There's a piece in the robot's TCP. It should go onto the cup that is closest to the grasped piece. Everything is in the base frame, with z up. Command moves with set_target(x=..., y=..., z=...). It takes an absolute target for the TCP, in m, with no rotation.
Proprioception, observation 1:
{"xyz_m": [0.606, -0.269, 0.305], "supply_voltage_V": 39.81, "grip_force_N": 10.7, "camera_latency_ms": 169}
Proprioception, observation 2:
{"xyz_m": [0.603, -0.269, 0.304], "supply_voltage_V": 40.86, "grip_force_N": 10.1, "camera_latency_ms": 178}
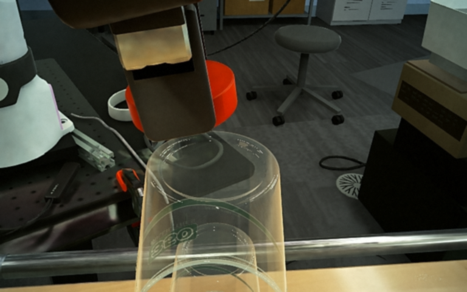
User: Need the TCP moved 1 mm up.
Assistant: set_target(x=0.603, y=-0.269, z=0.305)
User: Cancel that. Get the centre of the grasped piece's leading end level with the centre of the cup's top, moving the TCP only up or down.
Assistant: set_target(x=0.603, y=-0.269, z=0.277)
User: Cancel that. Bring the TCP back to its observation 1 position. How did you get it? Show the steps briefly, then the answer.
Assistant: Now at [0.603, -0.269, 0.304]
Move by [0.003, 0.000, 0.001]
x: 0.603 + 0.003 = 0.606
y: -0.269 + 0.000 = -0.269
z: 0.304 + 0.001 = 0.305
=> set_target(x=0.606, y=-0.269, z=0.305)
